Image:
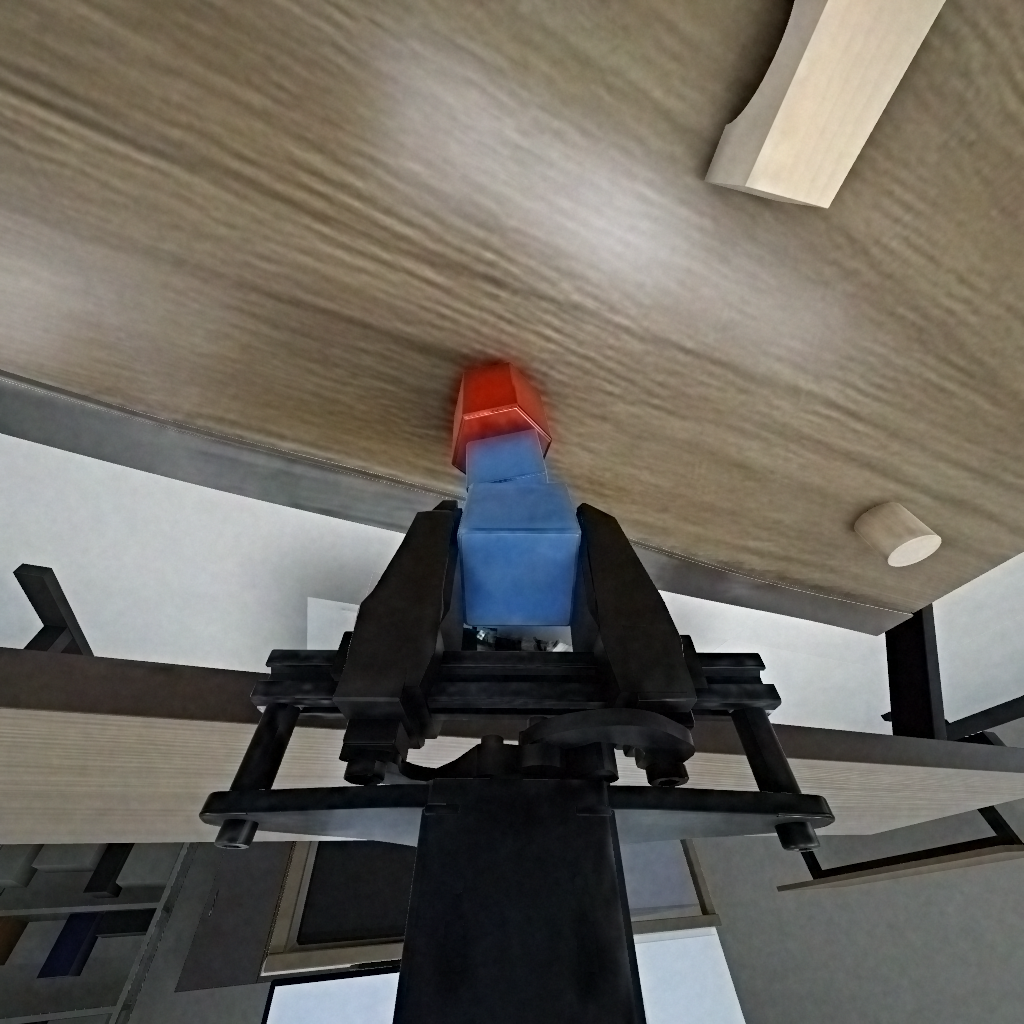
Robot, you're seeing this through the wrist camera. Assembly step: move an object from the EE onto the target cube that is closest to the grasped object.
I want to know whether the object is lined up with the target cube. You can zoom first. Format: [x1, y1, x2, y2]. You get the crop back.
[370, 350, 660, 640]
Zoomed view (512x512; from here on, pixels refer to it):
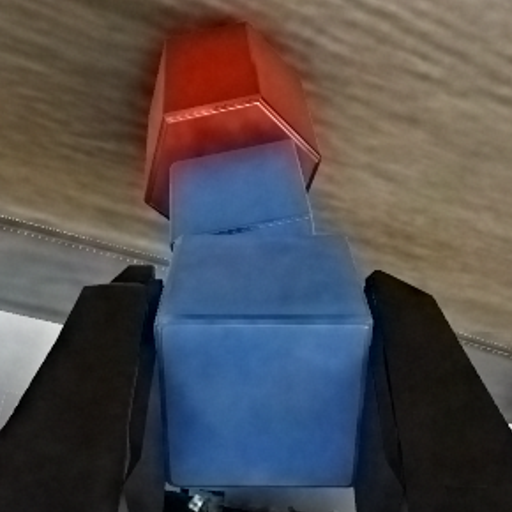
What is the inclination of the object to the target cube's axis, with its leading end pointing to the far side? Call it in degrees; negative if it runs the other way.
+16.0
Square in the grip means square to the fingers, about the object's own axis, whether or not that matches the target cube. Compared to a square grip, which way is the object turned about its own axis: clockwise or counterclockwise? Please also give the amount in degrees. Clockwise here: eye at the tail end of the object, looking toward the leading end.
Counterclockwise, 0.3 deg
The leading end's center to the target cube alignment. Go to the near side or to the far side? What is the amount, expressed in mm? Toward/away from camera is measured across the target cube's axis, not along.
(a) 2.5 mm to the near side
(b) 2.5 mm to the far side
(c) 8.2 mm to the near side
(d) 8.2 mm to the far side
d
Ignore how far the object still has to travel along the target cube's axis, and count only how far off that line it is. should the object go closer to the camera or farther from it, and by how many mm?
farther from the camera, 8.2 mm
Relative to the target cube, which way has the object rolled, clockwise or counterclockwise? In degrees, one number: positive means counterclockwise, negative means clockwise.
-11.1
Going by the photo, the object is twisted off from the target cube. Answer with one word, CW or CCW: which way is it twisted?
CW
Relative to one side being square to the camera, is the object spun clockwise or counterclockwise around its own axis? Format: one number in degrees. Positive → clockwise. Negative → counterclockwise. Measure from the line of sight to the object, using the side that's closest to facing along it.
+1.7
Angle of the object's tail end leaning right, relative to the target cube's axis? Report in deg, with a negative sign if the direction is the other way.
-2.7
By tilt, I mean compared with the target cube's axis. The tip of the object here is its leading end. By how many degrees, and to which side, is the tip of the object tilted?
2.7° to the right
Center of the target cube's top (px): (253, 285)
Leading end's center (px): (260, 311)
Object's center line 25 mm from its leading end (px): (262, 392)
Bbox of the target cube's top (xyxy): [166, 214, 329, 346]
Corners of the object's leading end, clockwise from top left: (174, 234), (347, 234), (337, 381), (181, 380)
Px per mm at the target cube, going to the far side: 3.6
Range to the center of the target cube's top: 14.3 cm
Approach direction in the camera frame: [-0.07, -0.67, 0.74]
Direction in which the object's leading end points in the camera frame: [0.00, -0.44, 0.90]
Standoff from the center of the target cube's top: 16.2 mm
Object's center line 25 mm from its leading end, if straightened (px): (273, 425)
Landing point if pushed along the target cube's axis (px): (253, 254)
